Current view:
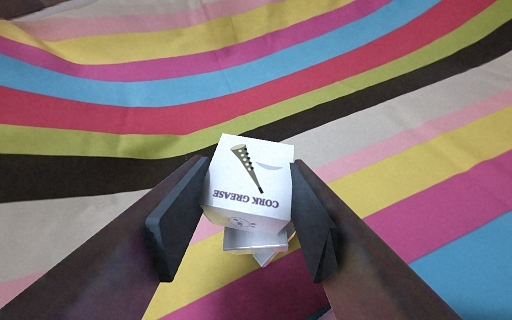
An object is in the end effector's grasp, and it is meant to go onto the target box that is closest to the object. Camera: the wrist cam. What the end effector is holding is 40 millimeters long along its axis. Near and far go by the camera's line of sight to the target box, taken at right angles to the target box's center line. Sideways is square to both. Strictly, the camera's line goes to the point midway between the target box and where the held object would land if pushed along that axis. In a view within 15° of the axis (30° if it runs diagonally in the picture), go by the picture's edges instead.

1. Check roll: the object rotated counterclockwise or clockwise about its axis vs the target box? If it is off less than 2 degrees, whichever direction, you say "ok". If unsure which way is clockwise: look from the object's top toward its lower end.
Clockwise

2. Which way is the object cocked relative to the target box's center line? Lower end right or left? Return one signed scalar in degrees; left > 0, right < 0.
9.9

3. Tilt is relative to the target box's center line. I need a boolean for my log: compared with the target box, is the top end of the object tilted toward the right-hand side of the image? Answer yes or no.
yes

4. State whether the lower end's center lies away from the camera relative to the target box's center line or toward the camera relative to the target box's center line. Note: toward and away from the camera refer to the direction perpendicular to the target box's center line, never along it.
Away

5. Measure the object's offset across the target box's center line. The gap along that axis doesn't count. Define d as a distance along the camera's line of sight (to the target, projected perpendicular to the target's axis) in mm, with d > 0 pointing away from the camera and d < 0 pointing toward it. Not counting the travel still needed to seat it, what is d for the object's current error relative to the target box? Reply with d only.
7

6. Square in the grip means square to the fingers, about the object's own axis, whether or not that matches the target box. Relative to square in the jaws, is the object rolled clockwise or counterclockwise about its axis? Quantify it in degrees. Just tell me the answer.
Clockwise, 9.2 degrees

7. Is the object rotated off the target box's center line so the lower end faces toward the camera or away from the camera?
Away

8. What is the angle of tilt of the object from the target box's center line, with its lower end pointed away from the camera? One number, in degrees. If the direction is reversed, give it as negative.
5.0
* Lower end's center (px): [249, 199]
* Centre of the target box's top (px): [253, 210]
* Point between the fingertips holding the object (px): [248, 177]
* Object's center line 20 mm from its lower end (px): [250, 186]
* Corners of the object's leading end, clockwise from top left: [228, 169], [280, 179], [274, 236], [211, 224]
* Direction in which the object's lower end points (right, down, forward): [-0.06, 0.57, 0.82]
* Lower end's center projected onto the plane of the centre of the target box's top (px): [250, 201]
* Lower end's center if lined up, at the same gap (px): [252, 208]
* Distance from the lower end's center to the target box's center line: 7 mm
